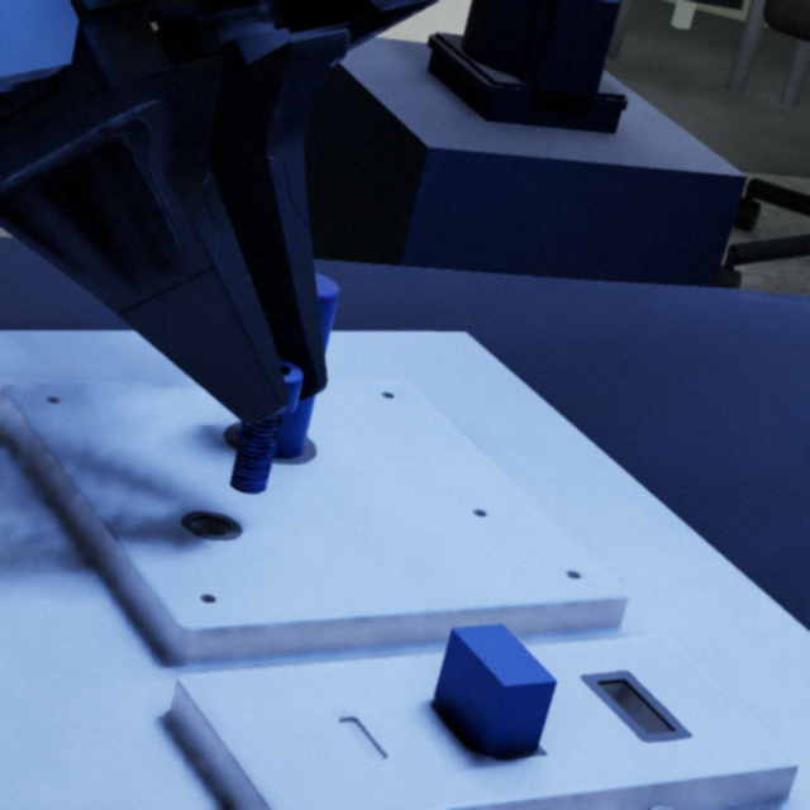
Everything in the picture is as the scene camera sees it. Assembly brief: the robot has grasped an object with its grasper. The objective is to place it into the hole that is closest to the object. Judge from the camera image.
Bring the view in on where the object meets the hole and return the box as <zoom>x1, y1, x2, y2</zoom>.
<zoom>130, 380, 330, 580</zoom>
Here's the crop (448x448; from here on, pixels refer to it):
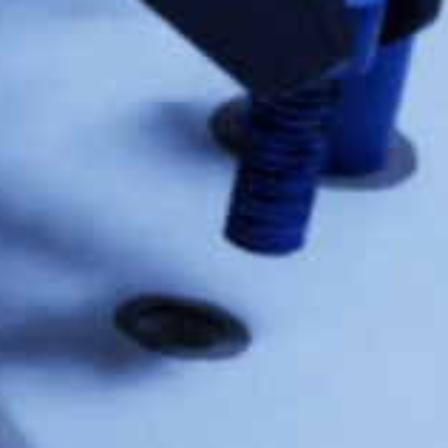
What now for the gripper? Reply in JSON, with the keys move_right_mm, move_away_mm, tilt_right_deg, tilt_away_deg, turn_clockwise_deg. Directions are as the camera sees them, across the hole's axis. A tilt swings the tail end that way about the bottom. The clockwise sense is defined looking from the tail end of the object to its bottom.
{"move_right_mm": -5.8, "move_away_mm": -4.8, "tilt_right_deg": -1, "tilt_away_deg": 0, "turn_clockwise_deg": 0}
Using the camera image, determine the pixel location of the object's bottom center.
x=263, y=239
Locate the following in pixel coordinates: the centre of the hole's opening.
x=182, y=326
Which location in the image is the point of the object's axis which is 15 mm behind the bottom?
x=294, y=100
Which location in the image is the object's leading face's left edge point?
x=221, y=230
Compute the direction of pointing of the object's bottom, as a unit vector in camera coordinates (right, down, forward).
[-0.23, 0.89, 0.39]
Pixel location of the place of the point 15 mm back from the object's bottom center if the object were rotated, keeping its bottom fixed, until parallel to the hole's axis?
x=293, y=100
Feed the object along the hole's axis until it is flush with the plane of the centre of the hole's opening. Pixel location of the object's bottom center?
x=246, y=317
